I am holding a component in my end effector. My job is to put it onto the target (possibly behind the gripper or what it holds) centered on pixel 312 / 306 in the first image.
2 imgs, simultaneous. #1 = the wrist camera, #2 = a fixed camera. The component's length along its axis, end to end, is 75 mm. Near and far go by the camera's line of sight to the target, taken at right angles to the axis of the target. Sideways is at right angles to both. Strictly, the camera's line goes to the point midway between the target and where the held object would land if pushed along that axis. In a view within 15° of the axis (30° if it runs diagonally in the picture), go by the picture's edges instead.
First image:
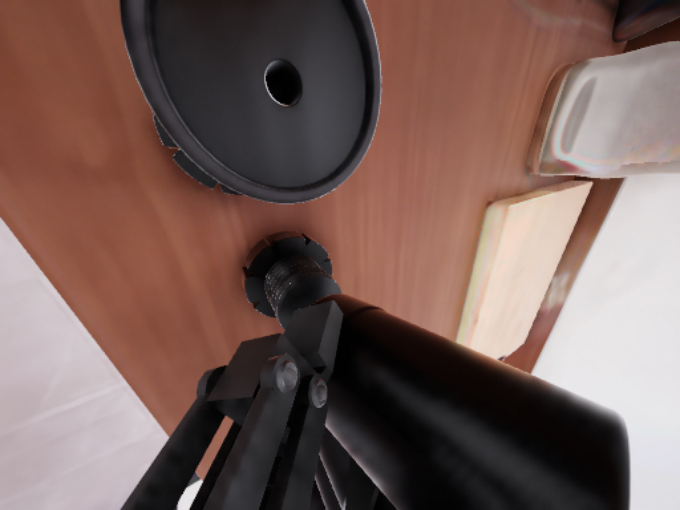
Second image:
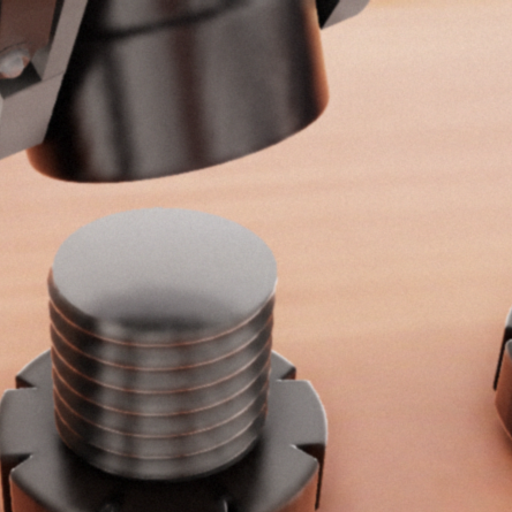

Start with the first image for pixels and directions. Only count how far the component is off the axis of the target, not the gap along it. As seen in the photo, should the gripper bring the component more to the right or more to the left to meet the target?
It should bring it more to the right.
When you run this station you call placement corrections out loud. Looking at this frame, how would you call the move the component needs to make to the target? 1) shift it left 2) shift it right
2
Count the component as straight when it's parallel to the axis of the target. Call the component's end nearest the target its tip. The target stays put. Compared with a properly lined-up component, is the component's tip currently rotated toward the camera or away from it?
The tip is rotated 6.1° away from the camera.
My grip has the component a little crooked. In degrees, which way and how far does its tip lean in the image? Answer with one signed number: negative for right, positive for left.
14.6°
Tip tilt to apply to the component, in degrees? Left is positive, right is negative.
-14.6°
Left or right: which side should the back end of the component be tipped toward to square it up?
Left
